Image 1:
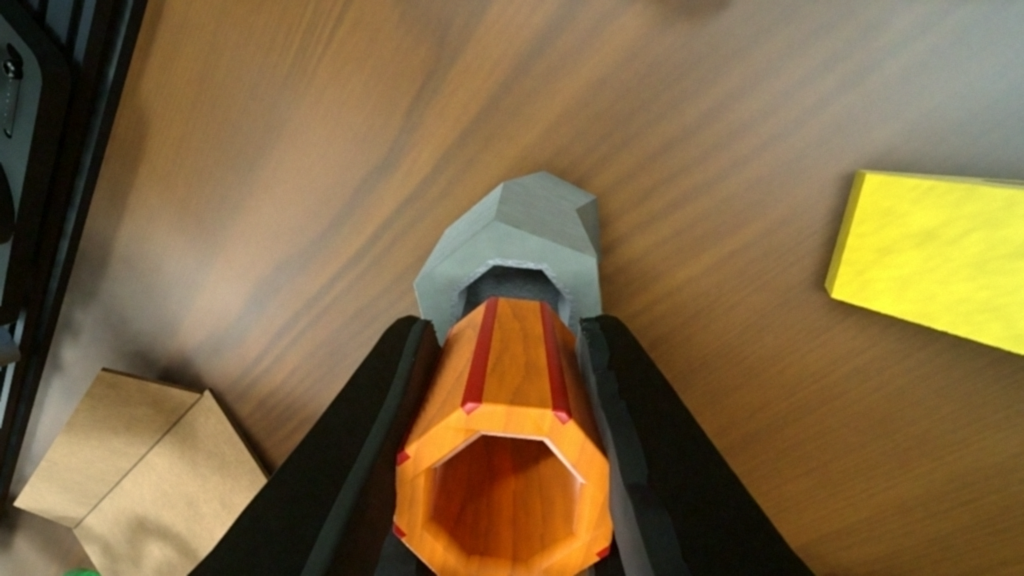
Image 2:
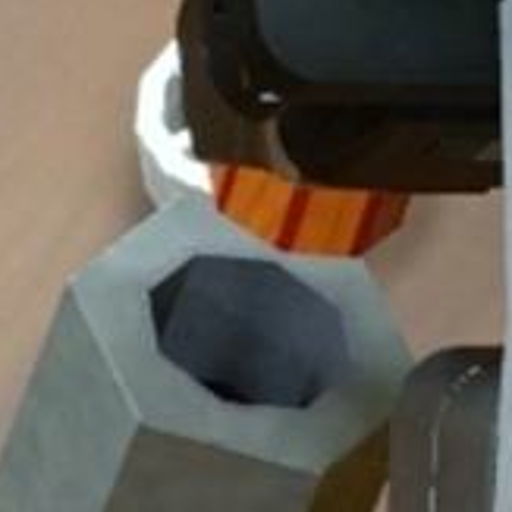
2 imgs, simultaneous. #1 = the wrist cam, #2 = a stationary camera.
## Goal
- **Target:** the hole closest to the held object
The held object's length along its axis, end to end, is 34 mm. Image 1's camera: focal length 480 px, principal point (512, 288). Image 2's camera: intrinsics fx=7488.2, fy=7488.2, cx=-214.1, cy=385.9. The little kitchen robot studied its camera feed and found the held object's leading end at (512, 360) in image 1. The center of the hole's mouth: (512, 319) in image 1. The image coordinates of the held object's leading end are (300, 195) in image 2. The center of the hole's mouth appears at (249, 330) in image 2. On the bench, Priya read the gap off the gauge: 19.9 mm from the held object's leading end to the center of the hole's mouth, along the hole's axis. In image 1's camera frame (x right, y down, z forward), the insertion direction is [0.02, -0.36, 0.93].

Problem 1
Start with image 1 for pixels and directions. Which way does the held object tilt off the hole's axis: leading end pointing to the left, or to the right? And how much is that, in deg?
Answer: 0°
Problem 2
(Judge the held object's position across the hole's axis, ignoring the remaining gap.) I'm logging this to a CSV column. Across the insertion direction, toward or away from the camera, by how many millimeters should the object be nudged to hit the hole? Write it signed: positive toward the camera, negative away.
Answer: -1.9
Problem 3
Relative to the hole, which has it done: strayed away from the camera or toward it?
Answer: toward
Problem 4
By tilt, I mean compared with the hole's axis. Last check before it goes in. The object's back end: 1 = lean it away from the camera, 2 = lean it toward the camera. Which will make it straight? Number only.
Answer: 1
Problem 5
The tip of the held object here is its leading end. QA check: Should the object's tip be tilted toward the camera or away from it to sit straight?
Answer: The tip should be tilted 6° toward the camera.
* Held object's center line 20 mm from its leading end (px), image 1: (509, 426)
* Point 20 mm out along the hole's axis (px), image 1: (509, 371)
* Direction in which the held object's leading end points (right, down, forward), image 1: [0.02, -0.26, 0.97]
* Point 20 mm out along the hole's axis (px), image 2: (301, 207)
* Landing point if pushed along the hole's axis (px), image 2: (249, 318)
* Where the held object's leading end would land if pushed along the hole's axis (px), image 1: (514, 310)
